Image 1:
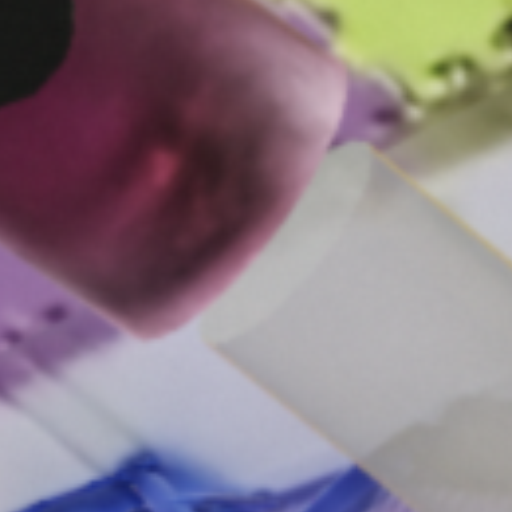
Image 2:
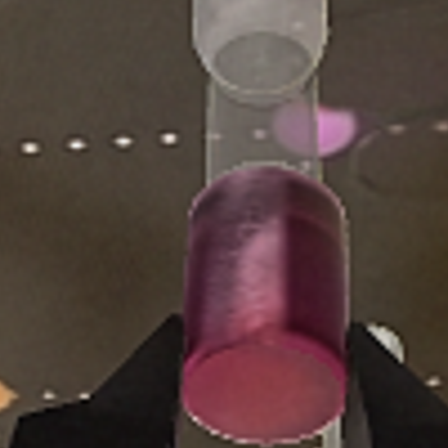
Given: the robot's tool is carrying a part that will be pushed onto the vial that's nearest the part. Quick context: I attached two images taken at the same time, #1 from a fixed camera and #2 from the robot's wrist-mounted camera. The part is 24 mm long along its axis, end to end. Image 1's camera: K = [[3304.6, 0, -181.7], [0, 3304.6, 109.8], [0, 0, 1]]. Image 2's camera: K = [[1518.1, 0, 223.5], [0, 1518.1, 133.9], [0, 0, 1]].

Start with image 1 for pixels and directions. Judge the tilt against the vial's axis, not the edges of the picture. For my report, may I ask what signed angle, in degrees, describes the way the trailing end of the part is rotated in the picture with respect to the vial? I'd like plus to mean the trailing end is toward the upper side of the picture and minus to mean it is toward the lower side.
-3°
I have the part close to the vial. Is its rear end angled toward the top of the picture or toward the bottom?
Bottom
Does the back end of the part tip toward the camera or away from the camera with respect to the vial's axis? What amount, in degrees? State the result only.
1 degree toward
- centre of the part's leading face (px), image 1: (235, 198)
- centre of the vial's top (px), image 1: (283, 242)
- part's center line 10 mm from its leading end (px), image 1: (73, 82)
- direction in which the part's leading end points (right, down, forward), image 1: [0.81, 0.56, 0.18]
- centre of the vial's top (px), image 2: (264, 201)
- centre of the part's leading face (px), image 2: (267, 223)
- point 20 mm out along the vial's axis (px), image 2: (266, 348)
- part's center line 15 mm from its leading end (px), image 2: (264, 329)
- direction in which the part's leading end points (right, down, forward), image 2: [0.04, -0.66, 0.75]
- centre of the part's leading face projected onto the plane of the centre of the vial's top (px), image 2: (266, 202)
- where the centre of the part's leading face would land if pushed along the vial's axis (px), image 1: (284, 238)
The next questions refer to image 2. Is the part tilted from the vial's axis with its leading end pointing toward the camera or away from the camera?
away
